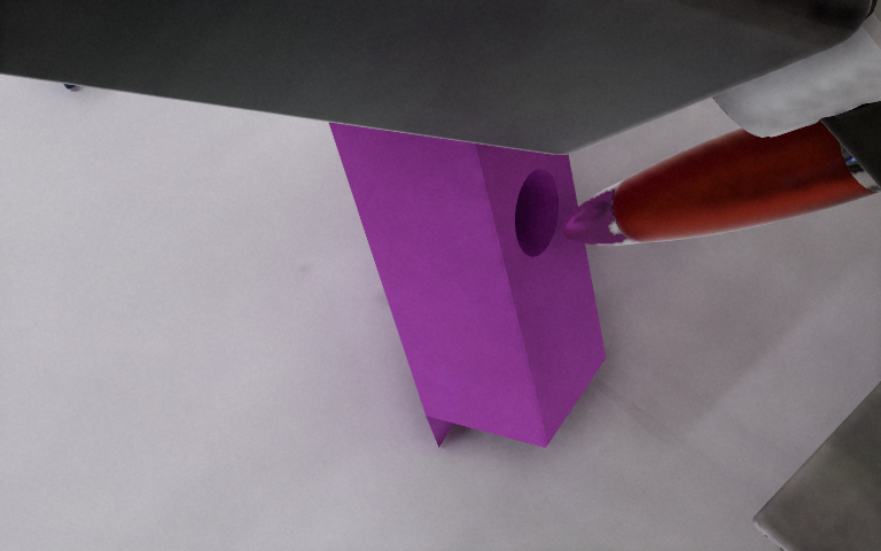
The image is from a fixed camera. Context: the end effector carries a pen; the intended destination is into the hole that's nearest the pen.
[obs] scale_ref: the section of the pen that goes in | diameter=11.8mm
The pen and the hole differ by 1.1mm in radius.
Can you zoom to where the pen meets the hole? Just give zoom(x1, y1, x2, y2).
zoom(390, 100, 750, 460)
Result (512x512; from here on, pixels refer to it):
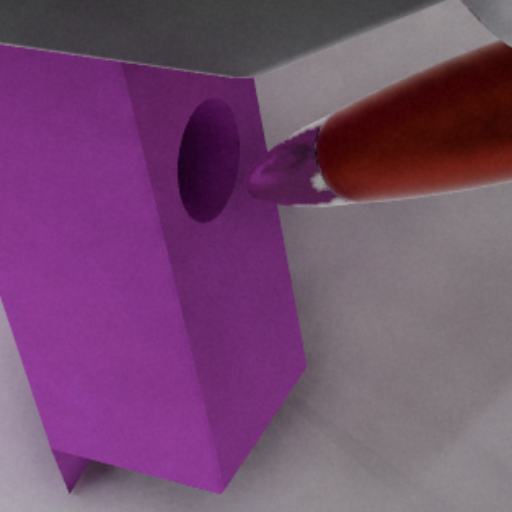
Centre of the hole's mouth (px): (209, 160)
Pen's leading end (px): (255, 184)
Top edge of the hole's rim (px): (217, 97)
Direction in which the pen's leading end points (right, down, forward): [-0.55, 0.15, 0.82]
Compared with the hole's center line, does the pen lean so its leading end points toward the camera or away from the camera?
Away
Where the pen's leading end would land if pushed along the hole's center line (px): (233, 181)
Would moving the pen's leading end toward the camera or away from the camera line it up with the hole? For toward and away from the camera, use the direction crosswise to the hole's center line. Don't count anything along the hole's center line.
Toward
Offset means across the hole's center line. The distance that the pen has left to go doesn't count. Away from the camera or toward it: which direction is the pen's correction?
Toward the camera.
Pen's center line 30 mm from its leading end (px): (460, 126)
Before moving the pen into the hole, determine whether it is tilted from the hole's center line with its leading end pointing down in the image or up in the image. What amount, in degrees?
Down, 15°
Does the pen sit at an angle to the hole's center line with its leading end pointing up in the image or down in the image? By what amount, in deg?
Down, 15°
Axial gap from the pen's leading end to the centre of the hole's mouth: 3 mm
